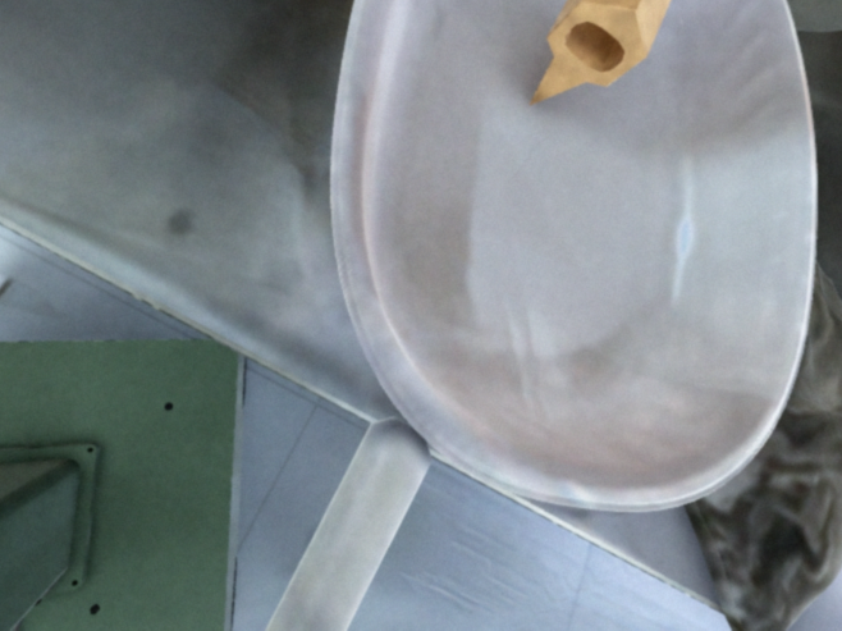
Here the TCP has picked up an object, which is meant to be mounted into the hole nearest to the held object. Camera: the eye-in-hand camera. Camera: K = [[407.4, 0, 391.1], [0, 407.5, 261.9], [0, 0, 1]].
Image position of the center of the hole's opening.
(594, 47)

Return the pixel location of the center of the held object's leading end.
(409, 425)

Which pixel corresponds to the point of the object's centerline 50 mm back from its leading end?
(324, 591)

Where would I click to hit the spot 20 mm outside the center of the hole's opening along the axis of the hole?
(578, 79)

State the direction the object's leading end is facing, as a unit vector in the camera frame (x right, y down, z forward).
[0.49, -0.82, 0.28]

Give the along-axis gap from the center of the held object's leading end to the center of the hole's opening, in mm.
171.6 mm

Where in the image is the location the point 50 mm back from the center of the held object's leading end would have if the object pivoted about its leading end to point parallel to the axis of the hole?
(326, 595)

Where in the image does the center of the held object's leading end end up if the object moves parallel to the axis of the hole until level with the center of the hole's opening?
(586, 62)

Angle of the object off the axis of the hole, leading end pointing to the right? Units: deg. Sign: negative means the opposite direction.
1

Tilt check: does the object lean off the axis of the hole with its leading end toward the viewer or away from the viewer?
toward

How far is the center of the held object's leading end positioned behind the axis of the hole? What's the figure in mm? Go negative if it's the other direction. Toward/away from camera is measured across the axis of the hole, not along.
7.8

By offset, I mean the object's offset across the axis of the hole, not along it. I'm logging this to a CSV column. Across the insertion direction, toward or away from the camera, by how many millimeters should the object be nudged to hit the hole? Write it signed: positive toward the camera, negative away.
7.8
